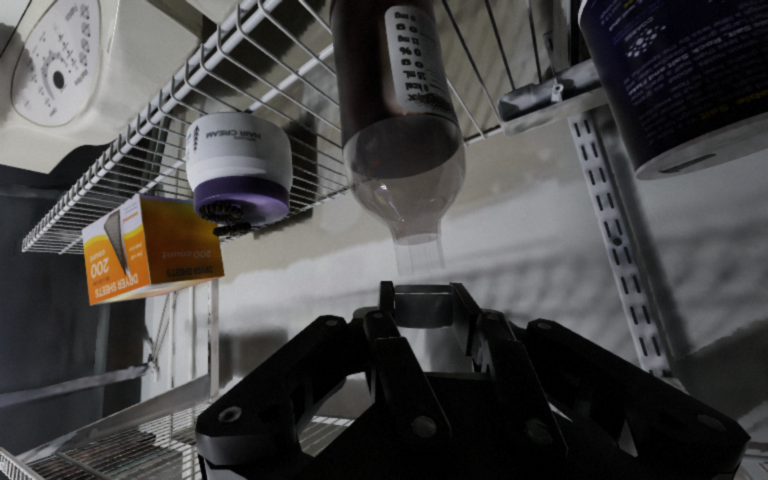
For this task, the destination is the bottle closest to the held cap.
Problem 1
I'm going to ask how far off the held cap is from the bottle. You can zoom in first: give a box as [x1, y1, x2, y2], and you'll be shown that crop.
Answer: [390, 240, 500, 350]
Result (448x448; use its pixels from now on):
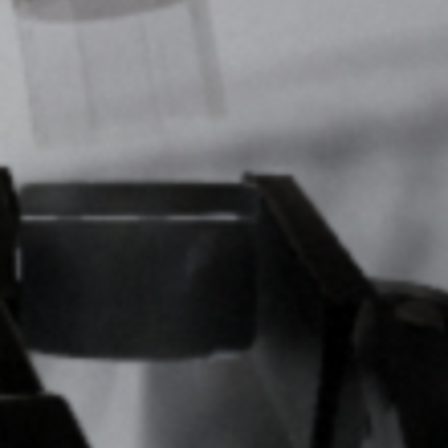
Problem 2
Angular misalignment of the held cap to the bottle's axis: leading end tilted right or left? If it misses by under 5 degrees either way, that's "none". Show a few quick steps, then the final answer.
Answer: Leading end at (136, 185)
20 mm back along its center line: (139, 345)
If it were straight, that would be at (161, 344)
The difference has a component of 21.4 px left
At about 7.94 px/mm, that's 21.4 / 7.94 = 2.7 mm
Its back end leans asin(2.7 / 20) = 8° that way, so its leading end points right
Final answer: Right
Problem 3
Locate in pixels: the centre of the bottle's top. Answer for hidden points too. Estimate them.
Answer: (130, 134)
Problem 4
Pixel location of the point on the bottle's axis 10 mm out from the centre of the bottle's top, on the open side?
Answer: (142, 210)
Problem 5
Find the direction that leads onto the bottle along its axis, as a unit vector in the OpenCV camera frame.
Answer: [-0.13, -0.97, 0.22]
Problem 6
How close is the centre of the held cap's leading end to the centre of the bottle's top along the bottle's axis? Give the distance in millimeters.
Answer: 6.7 mm
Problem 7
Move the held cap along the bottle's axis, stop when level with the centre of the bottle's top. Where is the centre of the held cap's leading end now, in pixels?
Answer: (128, 134)
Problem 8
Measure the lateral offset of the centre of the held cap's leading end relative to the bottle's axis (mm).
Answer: 0.4 mm
